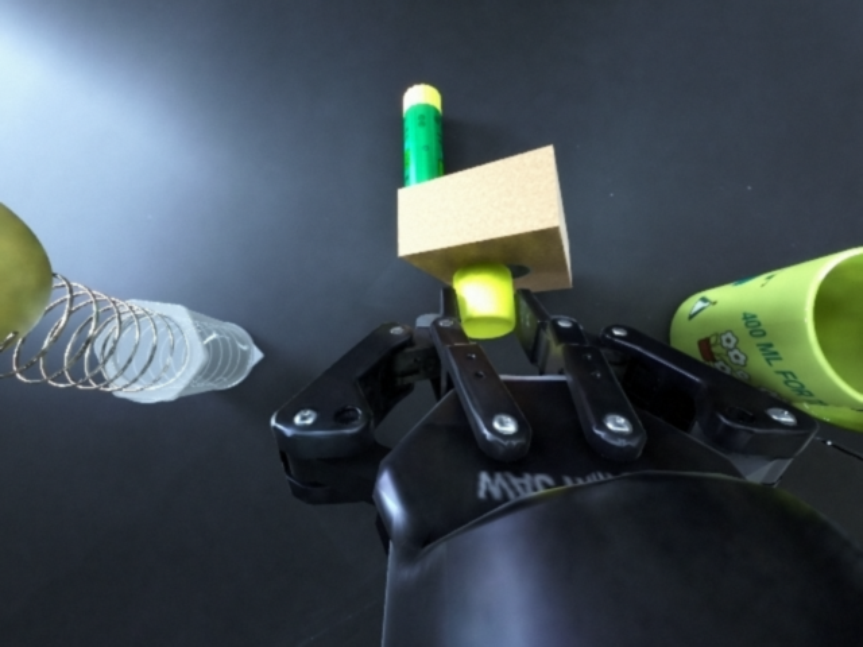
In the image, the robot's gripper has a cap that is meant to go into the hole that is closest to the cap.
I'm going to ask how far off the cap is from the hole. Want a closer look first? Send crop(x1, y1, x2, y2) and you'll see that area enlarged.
crop(370, 210, 530, 370)
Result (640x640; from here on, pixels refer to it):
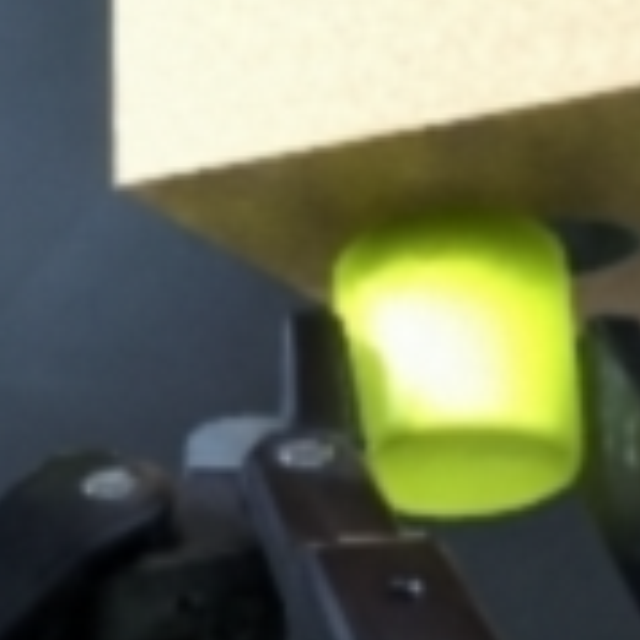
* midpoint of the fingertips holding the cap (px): (453, 382)
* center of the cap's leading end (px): (449, 272)
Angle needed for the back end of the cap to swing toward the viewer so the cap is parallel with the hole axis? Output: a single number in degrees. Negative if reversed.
-17
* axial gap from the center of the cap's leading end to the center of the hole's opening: 5.8 mm
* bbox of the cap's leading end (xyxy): [334, 205, 565, 329]
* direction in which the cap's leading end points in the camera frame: [0.01, -0.91, 0.41]
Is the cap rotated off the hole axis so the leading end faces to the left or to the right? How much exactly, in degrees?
1° left
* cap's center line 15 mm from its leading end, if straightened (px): (454, 382)
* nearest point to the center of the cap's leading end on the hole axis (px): (528, 293)
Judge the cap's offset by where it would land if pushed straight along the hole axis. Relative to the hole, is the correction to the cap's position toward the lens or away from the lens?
Away from the lens
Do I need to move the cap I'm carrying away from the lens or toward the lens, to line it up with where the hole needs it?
I need to move it away from the lens.
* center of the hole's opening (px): (526, 253)
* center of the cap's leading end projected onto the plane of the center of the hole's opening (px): (447, 229)
